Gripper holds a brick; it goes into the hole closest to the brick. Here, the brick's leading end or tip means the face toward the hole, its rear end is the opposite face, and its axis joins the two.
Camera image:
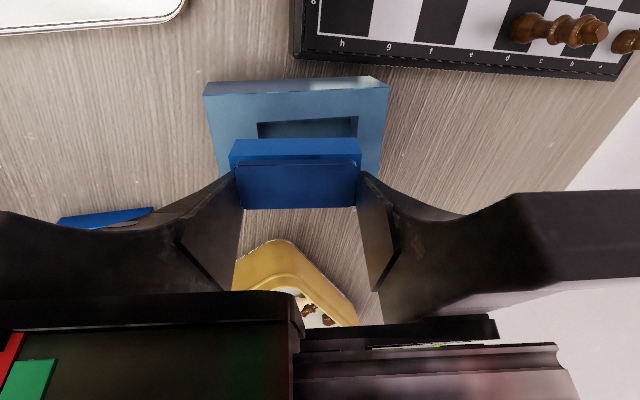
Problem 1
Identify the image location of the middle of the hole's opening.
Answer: (309,144)
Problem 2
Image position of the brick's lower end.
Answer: (297,164)
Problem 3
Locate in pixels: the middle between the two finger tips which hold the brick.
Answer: (297,167)
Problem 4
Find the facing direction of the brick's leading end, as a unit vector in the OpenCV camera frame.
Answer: [-0.04, -0.59, 0.80]
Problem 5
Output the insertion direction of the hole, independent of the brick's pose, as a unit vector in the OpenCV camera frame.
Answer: [-0.23, -0.55, 0.80]
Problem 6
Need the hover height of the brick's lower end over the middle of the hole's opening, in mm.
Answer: 29.2
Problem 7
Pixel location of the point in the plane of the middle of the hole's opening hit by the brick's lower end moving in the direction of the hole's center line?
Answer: (290,144)
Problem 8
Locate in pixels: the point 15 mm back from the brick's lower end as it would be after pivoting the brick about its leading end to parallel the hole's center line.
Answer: (302,177)
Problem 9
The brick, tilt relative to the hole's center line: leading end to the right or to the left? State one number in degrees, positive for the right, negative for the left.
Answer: 11
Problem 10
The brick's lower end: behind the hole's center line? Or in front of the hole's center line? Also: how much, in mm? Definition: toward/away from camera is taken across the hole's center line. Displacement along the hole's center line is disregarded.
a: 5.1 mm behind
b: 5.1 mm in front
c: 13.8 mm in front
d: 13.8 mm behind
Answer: b
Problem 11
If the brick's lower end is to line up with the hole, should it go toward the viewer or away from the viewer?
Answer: away
